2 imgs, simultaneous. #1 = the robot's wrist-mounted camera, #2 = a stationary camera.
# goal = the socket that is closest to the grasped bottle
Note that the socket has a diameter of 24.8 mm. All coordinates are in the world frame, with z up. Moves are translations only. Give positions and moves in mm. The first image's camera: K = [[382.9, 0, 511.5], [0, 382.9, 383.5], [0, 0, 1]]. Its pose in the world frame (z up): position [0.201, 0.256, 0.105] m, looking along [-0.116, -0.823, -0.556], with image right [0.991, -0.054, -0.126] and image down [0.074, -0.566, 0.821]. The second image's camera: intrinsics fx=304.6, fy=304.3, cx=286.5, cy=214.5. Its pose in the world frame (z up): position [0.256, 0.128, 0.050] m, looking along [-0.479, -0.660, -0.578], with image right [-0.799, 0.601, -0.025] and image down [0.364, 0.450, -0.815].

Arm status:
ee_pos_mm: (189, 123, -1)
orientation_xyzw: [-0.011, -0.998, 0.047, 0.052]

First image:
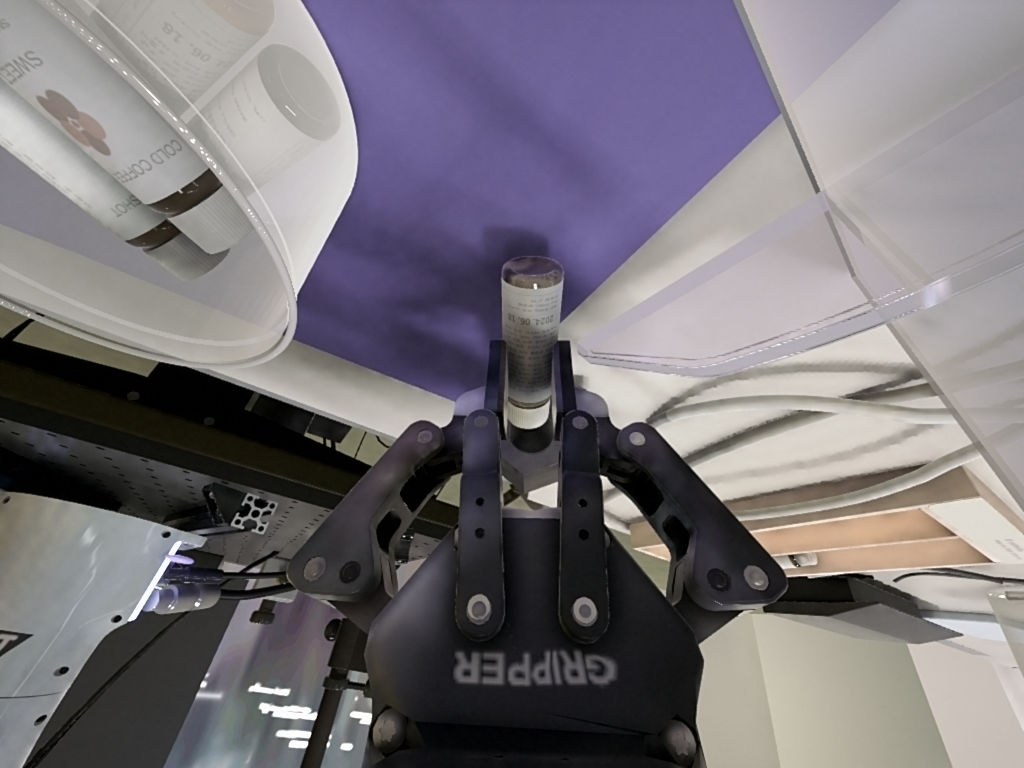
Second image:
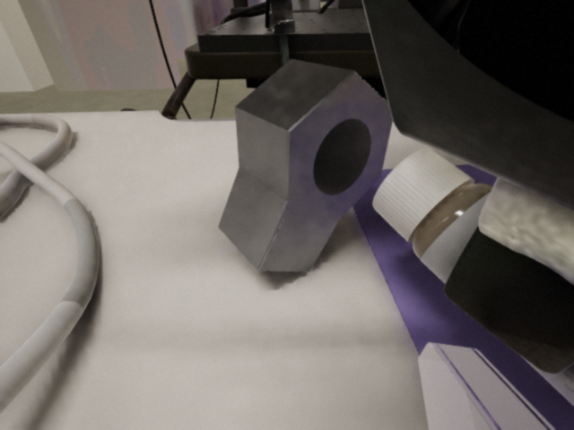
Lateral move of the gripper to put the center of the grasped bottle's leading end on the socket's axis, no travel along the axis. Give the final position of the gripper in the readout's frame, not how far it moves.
(191, 123, -1)
